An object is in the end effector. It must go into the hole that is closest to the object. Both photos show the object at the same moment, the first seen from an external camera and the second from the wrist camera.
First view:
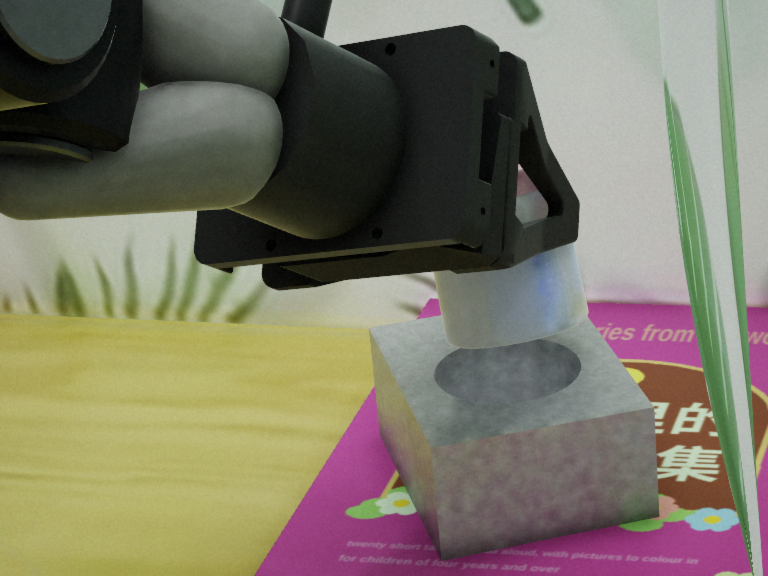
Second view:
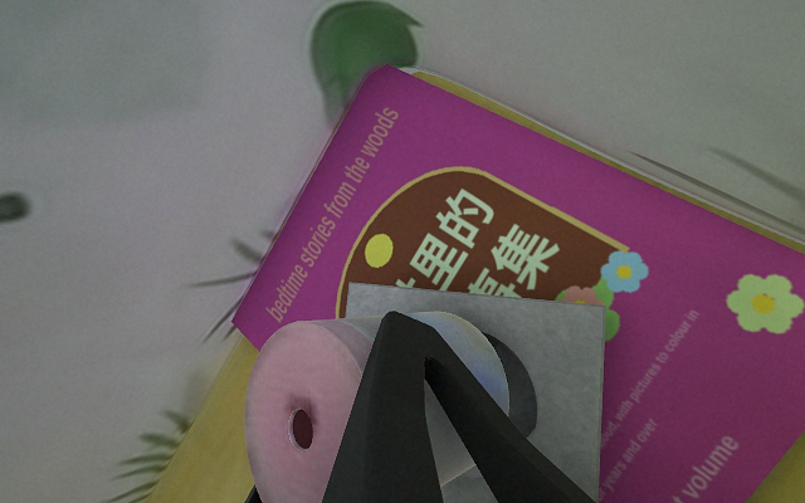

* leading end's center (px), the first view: x=517, y=329
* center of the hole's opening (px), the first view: x=507, y=369
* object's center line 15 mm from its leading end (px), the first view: x=509, y=286
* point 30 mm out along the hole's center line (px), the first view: x=501, y=288
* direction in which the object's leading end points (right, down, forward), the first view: [0.20, 0.96, 0.17]
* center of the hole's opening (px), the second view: x=462, y=400
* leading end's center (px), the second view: x=440, y=386
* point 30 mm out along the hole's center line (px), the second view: x=434, y=421
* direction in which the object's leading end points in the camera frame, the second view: [0.63, 0.09, 0.77]
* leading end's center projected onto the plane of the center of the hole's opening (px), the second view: x=451, y=380
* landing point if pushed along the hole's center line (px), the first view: x=520, y=360

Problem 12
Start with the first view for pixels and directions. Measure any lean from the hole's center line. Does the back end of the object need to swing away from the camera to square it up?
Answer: No

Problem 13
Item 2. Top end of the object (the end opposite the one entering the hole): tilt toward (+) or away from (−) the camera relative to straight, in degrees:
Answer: -14°

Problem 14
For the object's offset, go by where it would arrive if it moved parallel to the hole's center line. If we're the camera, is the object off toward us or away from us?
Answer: away from us

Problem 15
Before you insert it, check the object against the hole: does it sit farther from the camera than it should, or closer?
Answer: Farther

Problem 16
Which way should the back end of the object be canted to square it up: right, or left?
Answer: It should be canted right.

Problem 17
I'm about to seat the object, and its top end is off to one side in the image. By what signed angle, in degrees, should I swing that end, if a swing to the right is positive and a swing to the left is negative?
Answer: 7°

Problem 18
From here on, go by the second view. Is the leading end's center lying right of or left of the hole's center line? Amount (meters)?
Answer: 0.0040 m left
